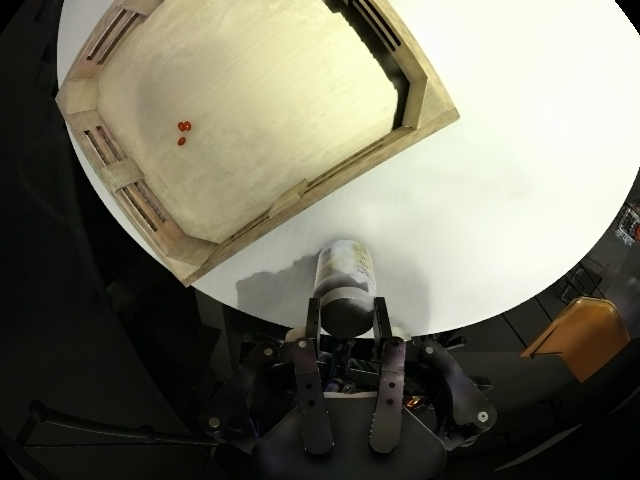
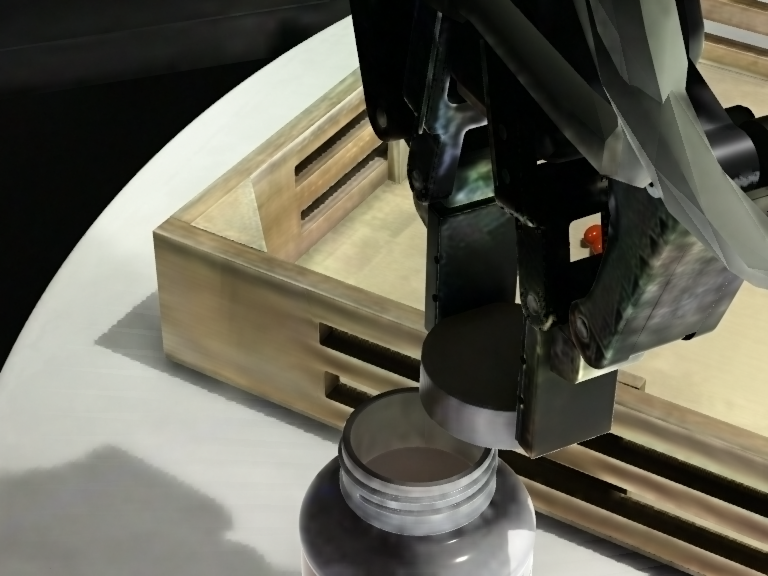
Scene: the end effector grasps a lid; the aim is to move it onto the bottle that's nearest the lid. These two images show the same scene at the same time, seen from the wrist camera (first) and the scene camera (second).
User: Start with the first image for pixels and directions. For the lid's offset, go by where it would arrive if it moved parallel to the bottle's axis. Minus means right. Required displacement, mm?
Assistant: 1.5 mm

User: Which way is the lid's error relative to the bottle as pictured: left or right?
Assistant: Right

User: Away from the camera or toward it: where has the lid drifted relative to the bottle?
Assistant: Toward it

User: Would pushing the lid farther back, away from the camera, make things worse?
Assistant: No
